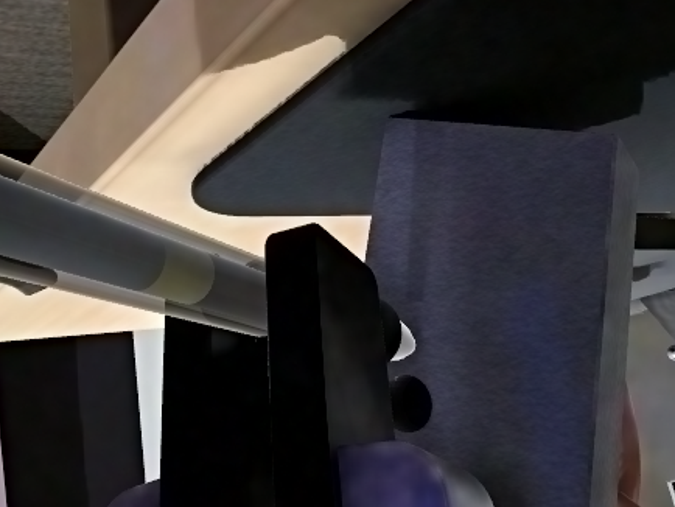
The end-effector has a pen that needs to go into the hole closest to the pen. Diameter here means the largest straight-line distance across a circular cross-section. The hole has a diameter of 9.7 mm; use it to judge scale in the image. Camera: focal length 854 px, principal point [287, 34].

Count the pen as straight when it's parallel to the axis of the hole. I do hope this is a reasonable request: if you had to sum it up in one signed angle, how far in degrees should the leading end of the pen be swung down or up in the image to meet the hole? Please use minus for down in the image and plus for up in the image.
+4°
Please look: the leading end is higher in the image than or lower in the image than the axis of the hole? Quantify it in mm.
10.1 mm higher
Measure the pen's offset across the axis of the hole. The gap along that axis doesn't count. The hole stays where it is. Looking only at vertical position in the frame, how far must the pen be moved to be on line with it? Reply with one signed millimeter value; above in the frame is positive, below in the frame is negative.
-10.1 mm
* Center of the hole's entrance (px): [406, 403]
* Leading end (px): [406, 344]
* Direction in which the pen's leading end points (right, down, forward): [0.45, 0.40, 0.80]
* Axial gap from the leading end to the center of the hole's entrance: 1.8 mm
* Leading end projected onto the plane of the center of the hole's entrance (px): [409, 344]
